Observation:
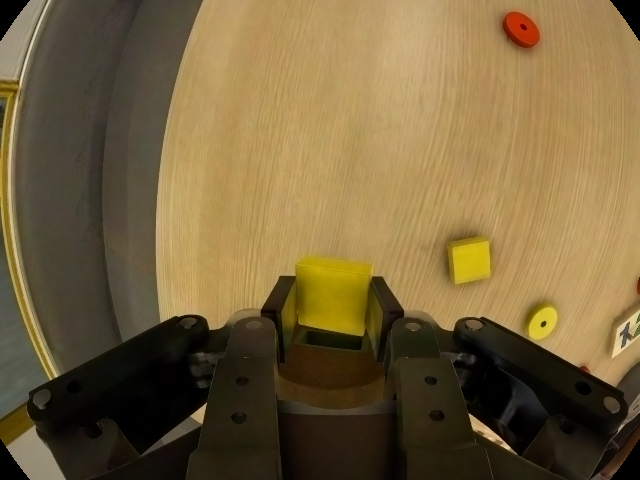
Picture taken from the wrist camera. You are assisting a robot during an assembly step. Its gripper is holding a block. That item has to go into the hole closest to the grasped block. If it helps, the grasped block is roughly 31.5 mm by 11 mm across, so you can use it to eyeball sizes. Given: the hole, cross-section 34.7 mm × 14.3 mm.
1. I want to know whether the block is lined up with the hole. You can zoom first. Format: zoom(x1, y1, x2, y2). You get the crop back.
zoom(240, 220, 450, 430)
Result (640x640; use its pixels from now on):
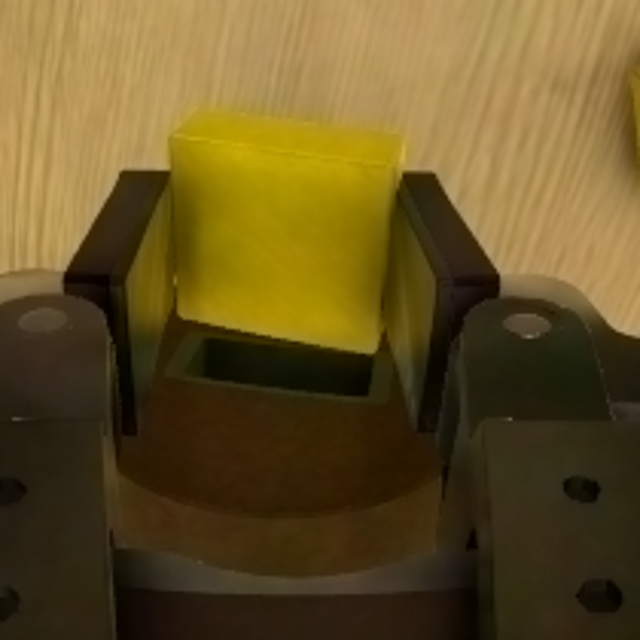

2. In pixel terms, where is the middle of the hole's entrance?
(281,366)

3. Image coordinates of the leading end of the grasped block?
(282,318)

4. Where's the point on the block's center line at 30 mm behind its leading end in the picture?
(287,146)

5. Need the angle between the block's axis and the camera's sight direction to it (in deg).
52°

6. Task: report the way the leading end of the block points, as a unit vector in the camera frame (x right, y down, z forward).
[0.00, 0.94, 0.33]

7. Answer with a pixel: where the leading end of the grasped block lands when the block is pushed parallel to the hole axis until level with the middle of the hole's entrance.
(280,431)

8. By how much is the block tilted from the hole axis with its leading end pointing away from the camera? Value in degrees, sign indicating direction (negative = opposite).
7

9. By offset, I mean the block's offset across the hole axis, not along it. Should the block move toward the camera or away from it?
away

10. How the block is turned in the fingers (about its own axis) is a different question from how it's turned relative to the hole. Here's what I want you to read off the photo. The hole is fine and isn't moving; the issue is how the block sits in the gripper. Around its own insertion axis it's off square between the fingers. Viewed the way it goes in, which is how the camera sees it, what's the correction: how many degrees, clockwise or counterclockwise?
16 degrees counterclockwise
